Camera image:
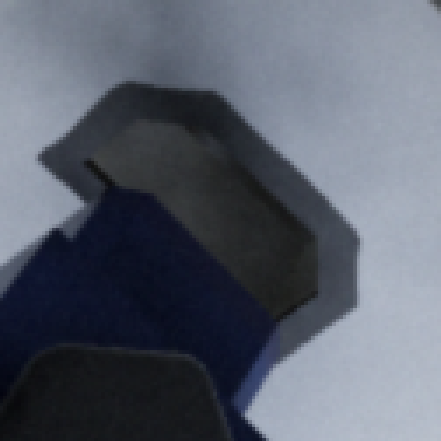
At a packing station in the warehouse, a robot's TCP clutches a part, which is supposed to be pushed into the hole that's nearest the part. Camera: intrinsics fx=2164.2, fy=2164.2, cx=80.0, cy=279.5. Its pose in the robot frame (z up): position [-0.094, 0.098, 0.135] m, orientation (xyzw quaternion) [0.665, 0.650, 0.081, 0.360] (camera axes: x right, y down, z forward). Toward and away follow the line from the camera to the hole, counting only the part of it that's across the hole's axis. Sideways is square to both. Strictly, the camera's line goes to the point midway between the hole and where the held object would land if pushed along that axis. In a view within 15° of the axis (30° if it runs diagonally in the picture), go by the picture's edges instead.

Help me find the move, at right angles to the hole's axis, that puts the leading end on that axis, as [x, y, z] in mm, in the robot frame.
[1.2, -0.9, 0.0]

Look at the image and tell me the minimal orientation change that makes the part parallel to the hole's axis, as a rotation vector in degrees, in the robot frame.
[-5, -2, 0]

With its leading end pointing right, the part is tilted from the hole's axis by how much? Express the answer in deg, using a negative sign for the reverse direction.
4

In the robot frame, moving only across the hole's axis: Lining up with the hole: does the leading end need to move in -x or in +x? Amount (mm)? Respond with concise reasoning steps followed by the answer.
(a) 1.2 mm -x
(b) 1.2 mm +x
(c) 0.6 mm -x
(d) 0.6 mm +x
Move right ≈ -0.2 mm, along [0.50, 0.87, 0.00]
Move away from the camera ≈ 1.5 mm, along [0.87, -0.50, 0.00]
x: -0.2 × 0.5 + 1.5 × 0.87 = 1.2 mm
Answer: b

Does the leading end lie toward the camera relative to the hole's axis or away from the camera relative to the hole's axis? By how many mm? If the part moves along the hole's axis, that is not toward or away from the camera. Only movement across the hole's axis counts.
Toward, 1.5 mm

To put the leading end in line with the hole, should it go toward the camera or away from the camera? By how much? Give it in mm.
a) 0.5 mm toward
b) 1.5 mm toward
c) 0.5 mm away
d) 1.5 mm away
d

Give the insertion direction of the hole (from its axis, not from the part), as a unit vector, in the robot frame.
[0.00, 0.00, -1.00]

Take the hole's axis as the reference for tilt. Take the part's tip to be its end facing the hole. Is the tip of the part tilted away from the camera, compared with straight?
No

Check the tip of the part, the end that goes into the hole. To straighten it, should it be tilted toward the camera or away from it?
Away from it
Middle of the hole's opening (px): (213, 217)
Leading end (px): (180, 282)
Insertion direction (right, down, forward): [0.36, -0.58, 0.73]
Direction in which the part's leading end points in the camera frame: [0.43, -0.59, 0.68]
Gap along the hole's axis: 9.6 mm
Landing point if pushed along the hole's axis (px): (223, 204)
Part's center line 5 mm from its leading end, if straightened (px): (155, 326)
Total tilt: 5°
